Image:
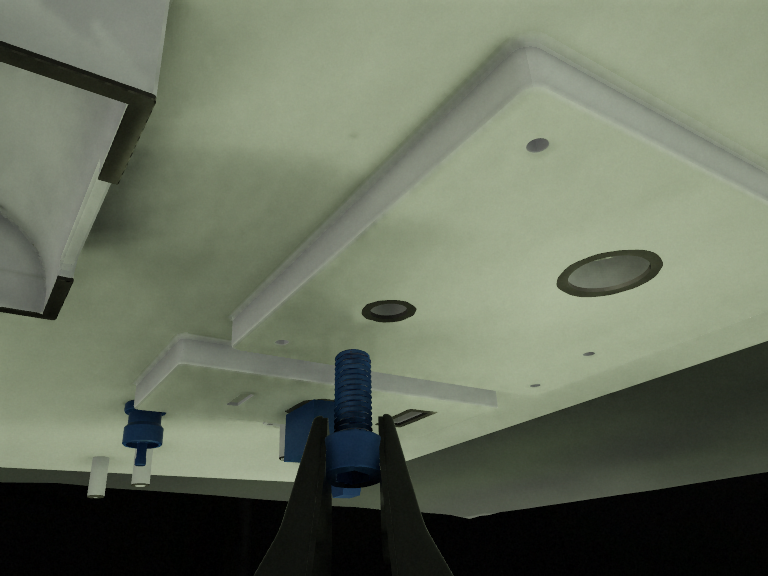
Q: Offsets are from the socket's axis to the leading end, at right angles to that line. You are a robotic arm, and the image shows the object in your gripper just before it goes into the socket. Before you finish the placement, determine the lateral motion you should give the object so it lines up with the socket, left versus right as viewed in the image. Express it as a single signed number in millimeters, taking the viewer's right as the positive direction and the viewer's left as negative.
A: +9 mm

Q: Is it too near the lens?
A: No

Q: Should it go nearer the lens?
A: Yes

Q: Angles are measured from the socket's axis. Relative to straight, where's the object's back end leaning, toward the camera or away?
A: It's leaning toward the camera.

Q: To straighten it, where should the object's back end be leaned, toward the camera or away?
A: It should be leaned away from the camera.

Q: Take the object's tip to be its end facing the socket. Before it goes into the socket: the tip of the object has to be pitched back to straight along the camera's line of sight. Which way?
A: Toward the lens
